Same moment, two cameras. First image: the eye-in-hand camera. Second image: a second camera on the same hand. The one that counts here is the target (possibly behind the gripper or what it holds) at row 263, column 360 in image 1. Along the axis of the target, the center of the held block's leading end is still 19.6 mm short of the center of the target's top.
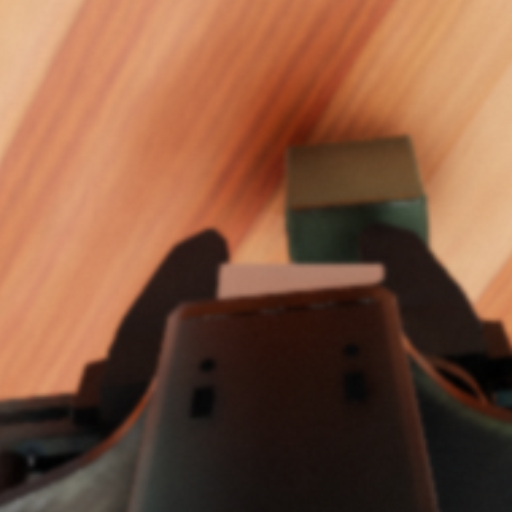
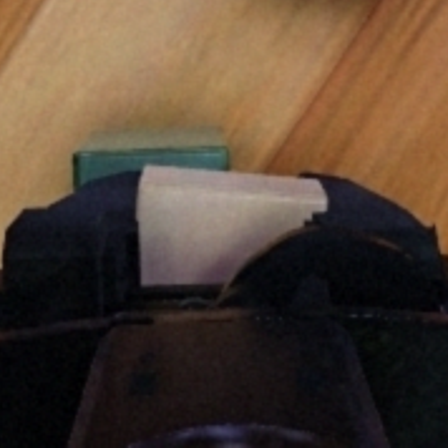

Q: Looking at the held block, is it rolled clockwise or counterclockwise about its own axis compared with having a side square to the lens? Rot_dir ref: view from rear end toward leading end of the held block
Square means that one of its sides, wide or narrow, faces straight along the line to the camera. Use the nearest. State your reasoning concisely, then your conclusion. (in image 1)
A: Across its leading end, its midline runs from [219, 326] to [377, 326]
Square to the camera, that would run from [219, 330] to [377, 322]
So it's rolled about 3° clockwise
=> Clockwise
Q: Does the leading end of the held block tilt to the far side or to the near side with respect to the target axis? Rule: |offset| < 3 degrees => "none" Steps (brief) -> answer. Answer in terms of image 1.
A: Leading end at [299, 326]
10 mm back along its center line: [300, 363]
If it were straight, that would be at [299, 362]
The difference has a component of 0.4 px to the far side
At about 4.5 px/mm, that's 0.4 / 4.5 = 0.1 mm
Its rear end leans asin(0.1 / 10) = 1° that way, so its leading end points to the near side
=> none
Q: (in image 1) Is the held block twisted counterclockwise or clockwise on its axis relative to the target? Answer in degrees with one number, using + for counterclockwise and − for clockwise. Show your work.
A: Across its leading end, its midline runs from [219, 326] to [377, 326]
Matched to the target, that would run from [220, 334] to [377, 318]
So it's rolled about 8° clockwise
=> -8
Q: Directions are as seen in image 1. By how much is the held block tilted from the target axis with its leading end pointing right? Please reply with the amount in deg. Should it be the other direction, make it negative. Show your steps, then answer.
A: Leading end at [299, 326]
10 mm back along its center line: [300, 363]
If it were straight, that would be at [299, 362]
The difference has a component of 0.5 px right
At about 5.6 px/mm, that's 0.5 / 5.6 = 0.1 mm
Its rear end leans asin(0.1 / 10) = 1° that way, so its leading end points left
=> -1
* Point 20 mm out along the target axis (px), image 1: [368, 324]
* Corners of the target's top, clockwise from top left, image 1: [282, 210], [429, 196], [434, 313], [296, 327]
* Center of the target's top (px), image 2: [153, 225]
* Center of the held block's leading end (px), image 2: [223, 255]
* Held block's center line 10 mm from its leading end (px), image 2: [224, 271]
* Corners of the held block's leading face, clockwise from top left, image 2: [144, 162], [319, 178], [300, 345], [128, 331]
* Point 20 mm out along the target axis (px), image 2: [146, 253]
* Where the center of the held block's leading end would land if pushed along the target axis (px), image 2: [221, 226]
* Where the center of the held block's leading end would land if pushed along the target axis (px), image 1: [298, 266]
